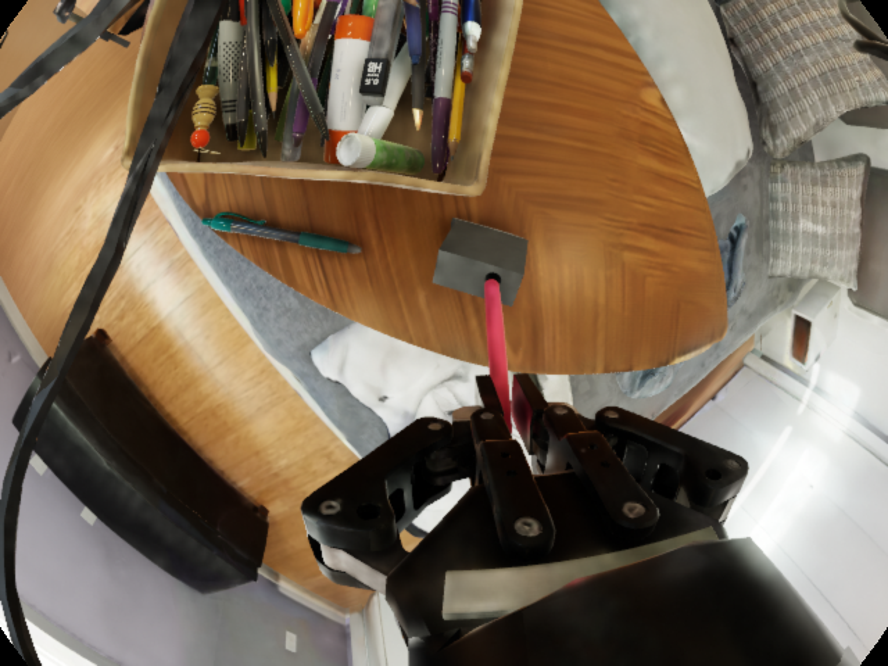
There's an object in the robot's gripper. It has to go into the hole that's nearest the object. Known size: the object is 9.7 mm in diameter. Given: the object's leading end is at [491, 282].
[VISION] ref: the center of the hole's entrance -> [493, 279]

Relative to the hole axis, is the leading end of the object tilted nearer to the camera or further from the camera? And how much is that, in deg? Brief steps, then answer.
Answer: Leading end at [491, 282]
50 mm back along its center line: [496, 349]
If it were straight, that would be at [477, 334]
The difference has a component of 12.3 px further from the camera
At about 1.49 px/mm, that's 12.3 / 1.49 = 8.3 mm
Its tail end leans asin(8.3 / 50) = 10° that way, so its leading end points nearer to the camera
Answer: 10 degrees nearer

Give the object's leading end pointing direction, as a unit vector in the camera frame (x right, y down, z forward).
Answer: [0.03, -0.78, 0.63]

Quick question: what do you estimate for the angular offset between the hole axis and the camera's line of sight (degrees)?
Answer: 31

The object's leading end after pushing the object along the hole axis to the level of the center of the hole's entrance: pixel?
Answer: [493, 275]
